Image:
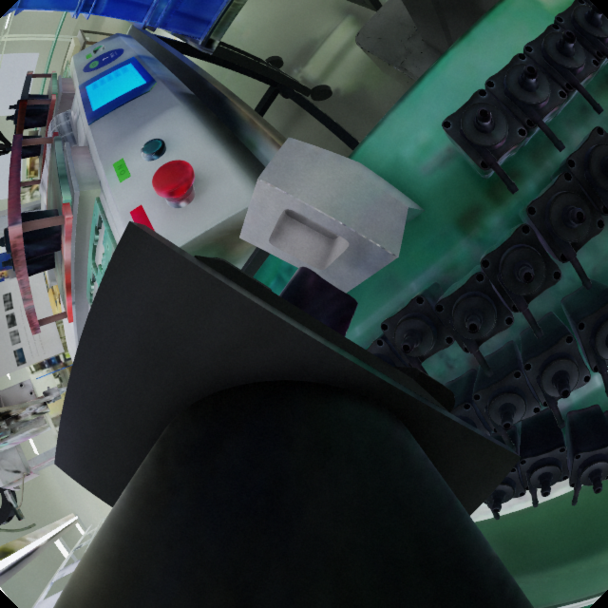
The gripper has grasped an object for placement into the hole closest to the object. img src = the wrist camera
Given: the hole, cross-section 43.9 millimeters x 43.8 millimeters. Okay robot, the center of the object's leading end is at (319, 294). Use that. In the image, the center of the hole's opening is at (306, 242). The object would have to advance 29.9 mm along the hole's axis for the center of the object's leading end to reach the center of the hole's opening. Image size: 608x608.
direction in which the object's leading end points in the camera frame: [0.46, -0.79, 0.41]
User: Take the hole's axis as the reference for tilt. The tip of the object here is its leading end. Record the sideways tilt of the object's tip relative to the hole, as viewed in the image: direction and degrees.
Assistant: Right, 8°
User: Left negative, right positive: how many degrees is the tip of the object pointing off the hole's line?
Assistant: 8°
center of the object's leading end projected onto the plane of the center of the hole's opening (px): (334, 254)
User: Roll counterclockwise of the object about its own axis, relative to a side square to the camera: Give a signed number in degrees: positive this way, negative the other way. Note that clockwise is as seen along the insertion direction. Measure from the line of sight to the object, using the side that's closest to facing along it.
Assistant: -8
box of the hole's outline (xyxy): [267, 206, 352, 271]
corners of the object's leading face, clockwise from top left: (301, 262), (361, 302), (334, 320), (284, 288)
